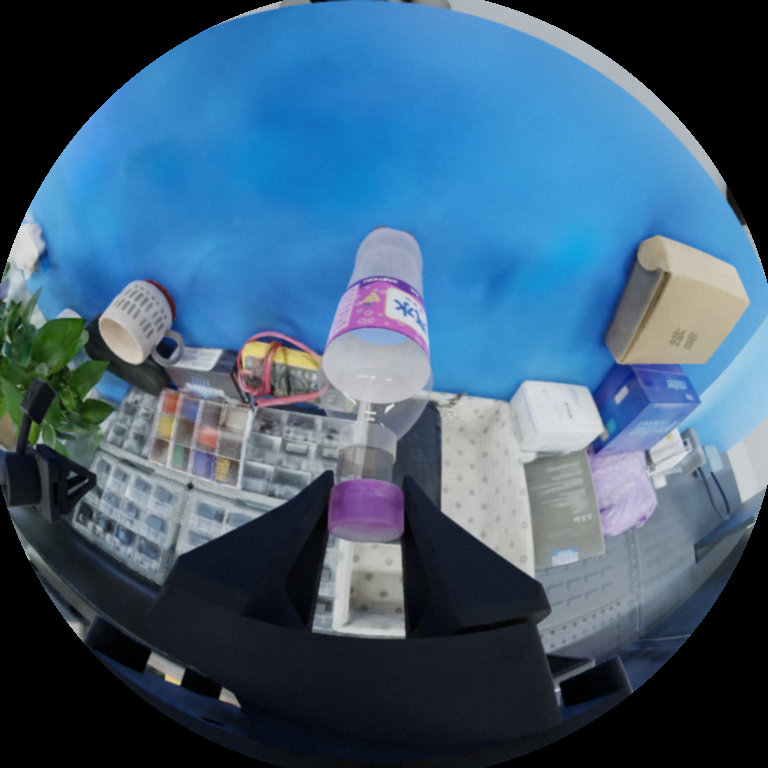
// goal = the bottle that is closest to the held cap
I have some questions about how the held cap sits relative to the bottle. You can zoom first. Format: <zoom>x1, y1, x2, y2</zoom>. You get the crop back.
<zoom>300, 420, 420, 540</zoom>
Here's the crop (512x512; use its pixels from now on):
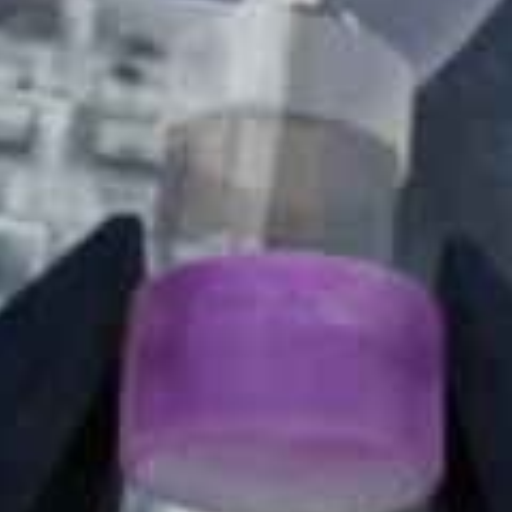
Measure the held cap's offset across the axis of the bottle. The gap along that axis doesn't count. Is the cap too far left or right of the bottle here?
right
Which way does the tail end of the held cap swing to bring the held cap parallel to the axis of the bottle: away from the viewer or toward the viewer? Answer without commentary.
away
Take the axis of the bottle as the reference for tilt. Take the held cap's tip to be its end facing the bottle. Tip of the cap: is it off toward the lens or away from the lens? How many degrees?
Away from the lens, 10°
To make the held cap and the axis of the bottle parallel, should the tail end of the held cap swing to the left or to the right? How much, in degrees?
left, 3 degrees
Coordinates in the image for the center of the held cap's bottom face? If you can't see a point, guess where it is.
(285,322)
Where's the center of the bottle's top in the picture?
(270,272)
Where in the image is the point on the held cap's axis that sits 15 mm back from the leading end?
(280,467)
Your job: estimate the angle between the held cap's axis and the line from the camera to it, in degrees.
65 degrees
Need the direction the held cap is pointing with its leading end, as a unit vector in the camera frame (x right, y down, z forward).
[0.00, -0.66, 0.75]
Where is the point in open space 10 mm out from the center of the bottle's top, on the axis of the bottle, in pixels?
(260,368)
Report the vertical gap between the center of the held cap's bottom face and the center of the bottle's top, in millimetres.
5.2 mm
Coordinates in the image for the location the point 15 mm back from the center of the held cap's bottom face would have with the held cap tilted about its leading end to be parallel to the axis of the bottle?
(271,472)
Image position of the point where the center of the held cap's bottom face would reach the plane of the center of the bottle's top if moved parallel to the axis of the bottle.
(290,273)
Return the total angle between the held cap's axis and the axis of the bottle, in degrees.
10 degrees
